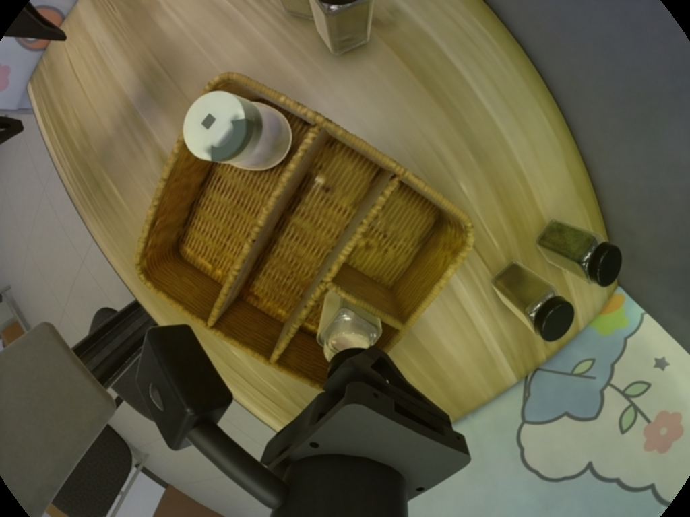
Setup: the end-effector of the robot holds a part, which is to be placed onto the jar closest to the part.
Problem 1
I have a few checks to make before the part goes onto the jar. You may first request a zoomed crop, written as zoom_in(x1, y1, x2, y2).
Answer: zoom_in(300, 290, 410, 400)
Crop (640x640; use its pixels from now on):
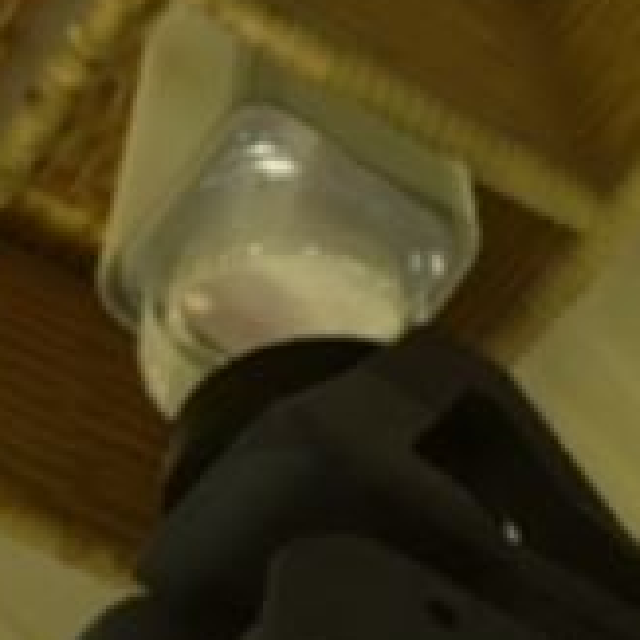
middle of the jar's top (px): [284, 360]
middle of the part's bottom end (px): [336, 469]
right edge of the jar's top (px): [430, 359]
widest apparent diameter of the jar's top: 289 px
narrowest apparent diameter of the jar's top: 227 px
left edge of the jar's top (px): [139, 358]
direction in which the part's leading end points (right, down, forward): [0.07, -0.31, 0.95]
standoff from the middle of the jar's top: 12.0 mm

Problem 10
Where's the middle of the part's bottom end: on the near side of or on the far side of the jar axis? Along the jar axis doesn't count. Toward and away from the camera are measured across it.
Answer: far side
